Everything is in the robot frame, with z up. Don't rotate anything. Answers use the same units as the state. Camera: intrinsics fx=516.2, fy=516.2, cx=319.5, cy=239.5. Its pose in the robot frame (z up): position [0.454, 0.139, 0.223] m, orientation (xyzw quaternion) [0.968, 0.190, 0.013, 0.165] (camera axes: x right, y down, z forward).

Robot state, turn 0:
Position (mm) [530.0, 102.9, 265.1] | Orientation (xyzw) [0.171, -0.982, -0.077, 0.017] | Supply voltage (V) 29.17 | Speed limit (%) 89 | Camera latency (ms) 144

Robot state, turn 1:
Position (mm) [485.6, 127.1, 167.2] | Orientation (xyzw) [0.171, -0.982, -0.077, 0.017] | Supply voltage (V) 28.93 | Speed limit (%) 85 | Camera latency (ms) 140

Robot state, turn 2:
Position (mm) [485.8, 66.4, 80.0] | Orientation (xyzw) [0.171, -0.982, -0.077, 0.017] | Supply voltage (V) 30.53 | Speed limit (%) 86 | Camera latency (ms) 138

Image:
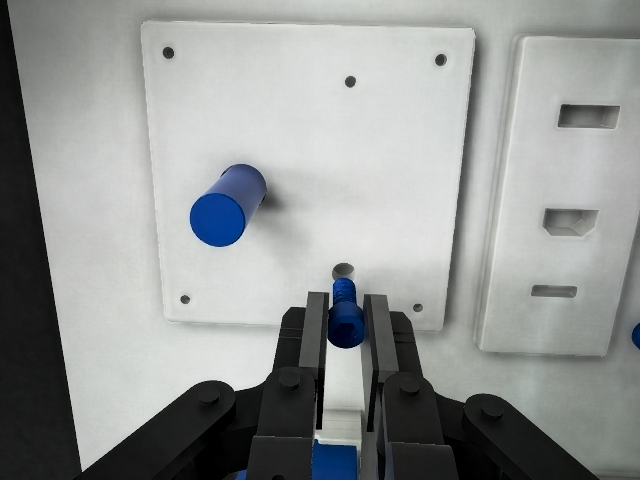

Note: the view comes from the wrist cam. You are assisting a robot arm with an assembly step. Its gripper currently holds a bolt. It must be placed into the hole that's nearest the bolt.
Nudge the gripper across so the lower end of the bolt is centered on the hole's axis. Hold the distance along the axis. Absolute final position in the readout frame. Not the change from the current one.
[485.9, 66.4, 80.0]
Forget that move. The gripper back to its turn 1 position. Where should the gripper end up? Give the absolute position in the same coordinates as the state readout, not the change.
[485.6, 127.1, 167.2]
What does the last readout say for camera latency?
138 ms
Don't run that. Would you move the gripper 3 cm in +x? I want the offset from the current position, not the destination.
[30.0, 0.0, 0.0]
